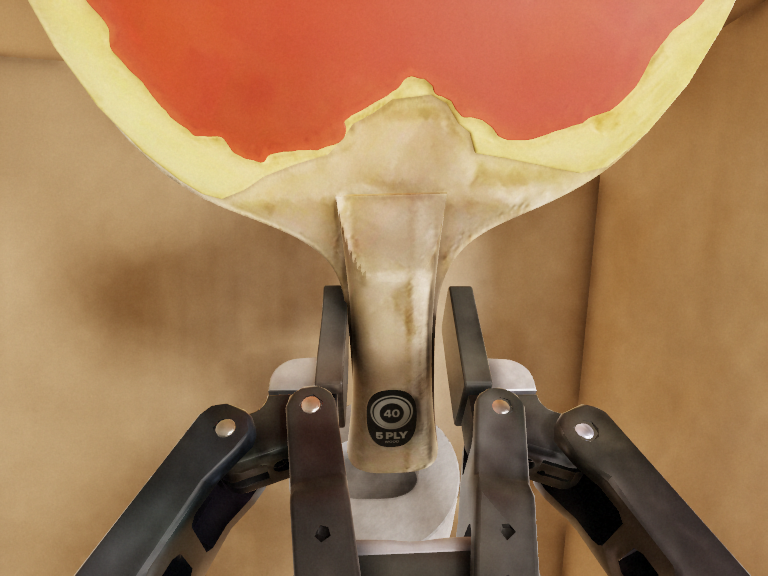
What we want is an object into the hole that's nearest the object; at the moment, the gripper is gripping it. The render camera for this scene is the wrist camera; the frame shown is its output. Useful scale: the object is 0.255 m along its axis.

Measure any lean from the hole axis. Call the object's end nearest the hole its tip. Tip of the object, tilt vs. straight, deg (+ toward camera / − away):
5°

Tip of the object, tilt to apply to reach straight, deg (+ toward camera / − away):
-5°

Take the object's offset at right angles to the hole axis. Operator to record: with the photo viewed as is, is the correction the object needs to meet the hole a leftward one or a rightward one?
Leftward

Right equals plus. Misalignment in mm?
6.8 mm
